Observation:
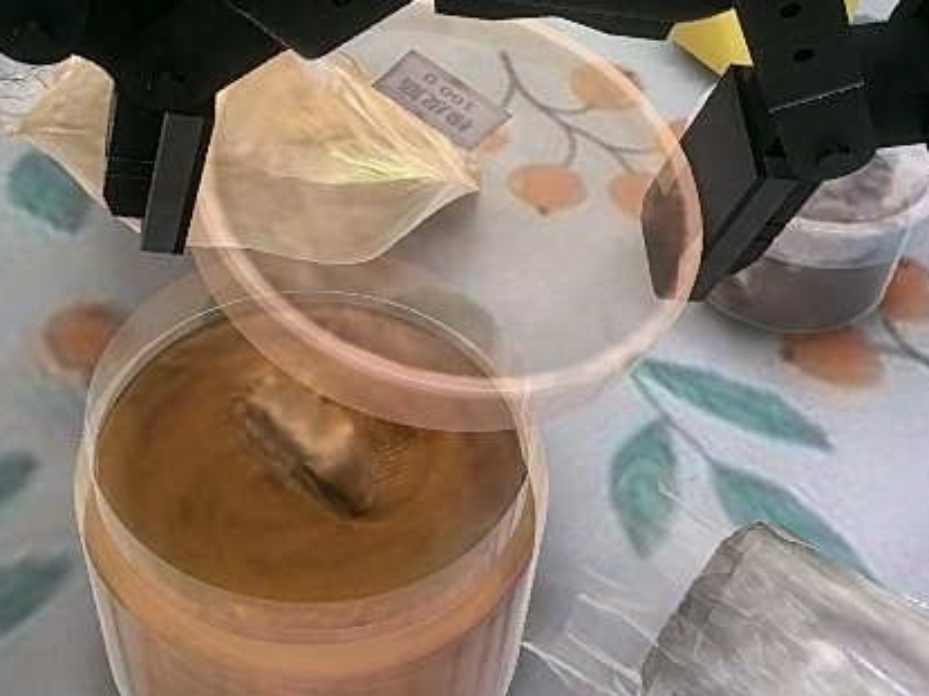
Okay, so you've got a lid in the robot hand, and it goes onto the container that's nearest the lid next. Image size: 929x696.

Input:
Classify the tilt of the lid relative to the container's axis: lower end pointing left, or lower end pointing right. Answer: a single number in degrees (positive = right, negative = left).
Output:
-10
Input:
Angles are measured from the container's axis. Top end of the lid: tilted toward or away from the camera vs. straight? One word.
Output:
toward
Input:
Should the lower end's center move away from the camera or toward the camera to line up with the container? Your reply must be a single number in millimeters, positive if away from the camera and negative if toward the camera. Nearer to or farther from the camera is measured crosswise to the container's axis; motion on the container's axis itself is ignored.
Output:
-22.8
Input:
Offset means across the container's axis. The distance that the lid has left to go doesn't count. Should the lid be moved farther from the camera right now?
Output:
No
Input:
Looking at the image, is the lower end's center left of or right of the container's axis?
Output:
Right
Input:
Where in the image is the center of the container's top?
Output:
(307, 447)
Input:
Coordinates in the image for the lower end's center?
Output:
(434, 211)
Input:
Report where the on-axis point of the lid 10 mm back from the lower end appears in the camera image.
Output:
(448, 173)
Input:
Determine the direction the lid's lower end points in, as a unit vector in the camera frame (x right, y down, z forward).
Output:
[-0.13, 0.56, 0.82]
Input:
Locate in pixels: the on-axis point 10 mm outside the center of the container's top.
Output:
(306, 411)
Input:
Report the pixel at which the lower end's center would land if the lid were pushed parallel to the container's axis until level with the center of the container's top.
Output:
(423, 350)
